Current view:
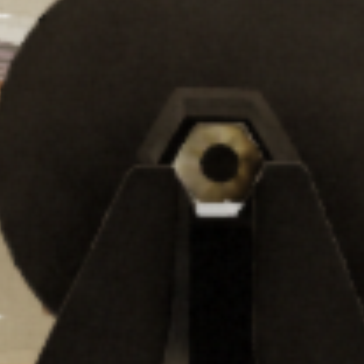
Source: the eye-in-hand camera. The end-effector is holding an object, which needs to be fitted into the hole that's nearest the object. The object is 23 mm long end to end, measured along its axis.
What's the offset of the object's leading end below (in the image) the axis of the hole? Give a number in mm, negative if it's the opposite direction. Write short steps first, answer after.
Leading end at (216, 182), hole at (219, 156)
Gap along the axis ≈ 4.1 mm
Pushed straight in, it lands at (215, 186)
Its miss has a component of 29.2 px down in the image
Scale that way ≈ 11.37 px/mm
Offset = 29.2 / 11.37 = 2.6 mm
So: 2.6

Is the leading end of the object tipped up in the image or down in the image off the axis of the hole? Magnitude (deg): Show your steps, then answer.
Leading end at (216, 182)
20 mm back along its center line: (219, 166)
If it were straight, that would be at (218, 162)
The difference has a component of 3.7 px down in the image
At about 14.08 px/mm, that's 3.7 / 14.08 = 0.3 mm
Its back end leans asin(0.3 / 20) = 1° that way, so its leading end points up in the image
So: 1 degree up

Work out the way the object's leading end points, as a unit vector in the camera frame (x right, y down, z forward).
[-0.12, 0.06, 0.99]
